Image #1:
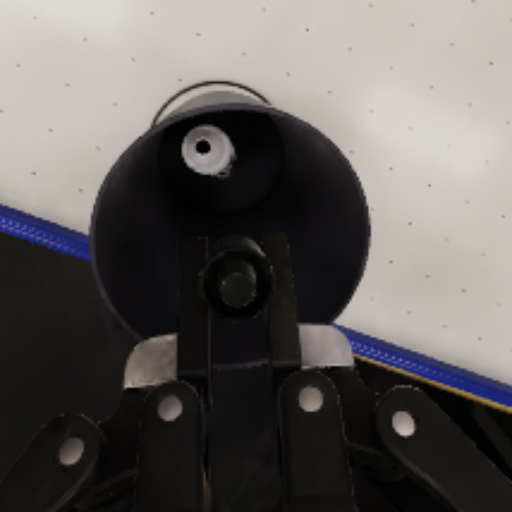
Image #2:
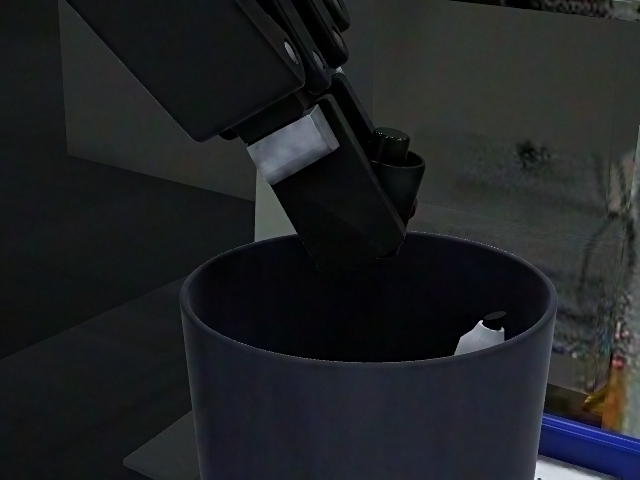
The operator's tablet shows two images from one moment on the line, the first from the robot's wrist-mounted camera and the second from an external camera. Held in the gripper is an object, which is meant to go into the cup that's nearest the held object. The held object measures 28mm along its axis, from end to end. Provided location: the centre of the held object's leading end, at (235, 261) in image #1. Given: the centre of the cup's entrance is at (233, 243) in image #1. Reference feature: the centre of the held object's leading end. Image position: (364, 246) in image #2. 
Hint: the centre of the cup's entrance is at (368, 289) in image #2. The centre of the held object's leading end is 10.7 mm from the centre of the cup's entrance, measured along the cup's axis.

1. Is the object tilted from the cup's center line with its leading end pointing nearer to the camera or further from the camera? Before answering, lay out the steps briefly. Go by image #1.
Leading end at (235, 261)
20 mm back along its center line: (236, 280)
If it were straight, that would be at (240, 296)
The difference has a component of 15.9 px nearer to the camera
At about 3.64 px/mm, that's 15.9 / 3.64 = 4.4 mm
Its back end leans asin(4.4 / 20) = 13° that way, so its leading end points further from the camera
=> Further

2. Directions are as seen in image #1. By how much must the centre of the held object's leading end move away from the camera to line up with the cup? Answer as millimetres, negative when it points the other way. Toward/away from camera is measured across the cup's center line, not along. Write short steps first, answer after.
Image #1: leading end at (235, 261), cup at (233, 243)
Image #2: leading end at (364, 246), cup at (368, 289)
Let g be the gap along the axis, d the offset away from image #1's camera, and s the offset to the right in image #1
s ≈ -0.2 mm
In image #1 it looks 5.1 mm out along the axis: 0.41 g + 0.91 d = 5.1
In image #2 it looks 10.0 mm out along the axis: 0.93 g + 0.02 d - 0.36 s = 10.0
Solving: g = 10.7 mm, d = 0.8 mm
=> -0.8
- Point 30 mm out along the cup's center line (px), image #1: (240, 292)
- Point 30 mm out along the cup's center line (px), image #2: (368, 166)
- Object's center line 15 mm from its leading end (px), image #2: (379, 186)
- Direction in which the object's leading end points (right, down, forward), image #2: [-0.21, 0.92, 0.33]
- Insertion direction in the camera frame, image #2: [0.00, 0.94, 0.33]
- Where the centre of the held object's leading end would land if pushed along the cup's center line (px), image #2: (364, 288)
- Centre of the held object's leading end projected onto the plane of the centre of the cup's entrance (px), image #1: (233, 246)

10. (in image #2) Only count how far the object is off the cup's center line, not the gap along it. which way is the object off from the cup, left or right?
left
